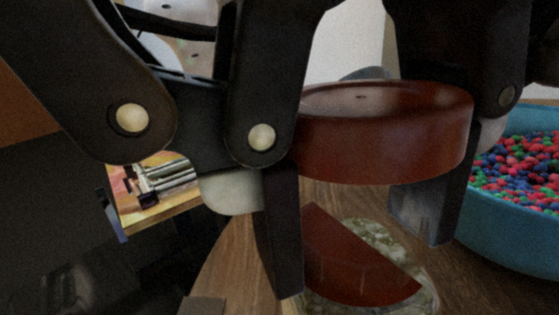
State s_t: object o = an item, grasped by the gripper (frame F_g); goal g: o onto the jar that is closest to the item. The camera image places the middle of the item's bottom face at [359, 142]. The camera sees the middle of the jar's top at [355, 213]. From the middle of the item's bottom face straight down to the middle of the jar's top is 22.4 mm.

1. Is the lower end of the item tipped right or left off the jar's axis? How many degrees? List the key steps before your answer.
Lower end at [359, 142]
10 mm back along its center line: [360, 102]
If it were straight, that would be at [362, 103]
The difference has a component of 2.1 px left
At about 4.47 px/mm, that's 2.1 / 4.47 = 0.5 mm
Its upper end leans asin(0.5 / 10) = 3° that way, so its lower end points right
Answer: 3° right
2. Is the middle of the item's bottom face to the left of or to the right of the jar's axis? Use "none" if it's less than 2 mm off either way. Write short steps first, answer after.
Lower end at [359, 142], jar at [355, 213]
Gap along the axis ≈ 22.4 mm
Pushed straight on, it lands at [353, 213]
Its miss has a component of 1.9 px left
Scale that way ≈ 3.63 px/mm
Offset = 1.9 / 3.63 = 0.5 mm
Answer: none
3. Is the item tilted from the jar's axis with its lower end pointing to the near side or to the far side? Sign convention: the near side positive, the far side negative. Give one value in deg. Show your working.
Lower end at [359, 142]
10 mm back along its center line: [360, 102]
If it were straight, that would be at [362, 103]
The difference has a component of 1.3 px to the far side
At about 1.37 px/mm, that's 1.3 / 1.37 = 0.9 mm
Its upper end leans asin(0.9 / 10) = 5° that way, so its lower end points to the near side
Answer: 5
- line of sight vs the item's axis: 70°
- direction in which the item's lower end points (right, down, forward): [0.08, 0.92, 0.39]
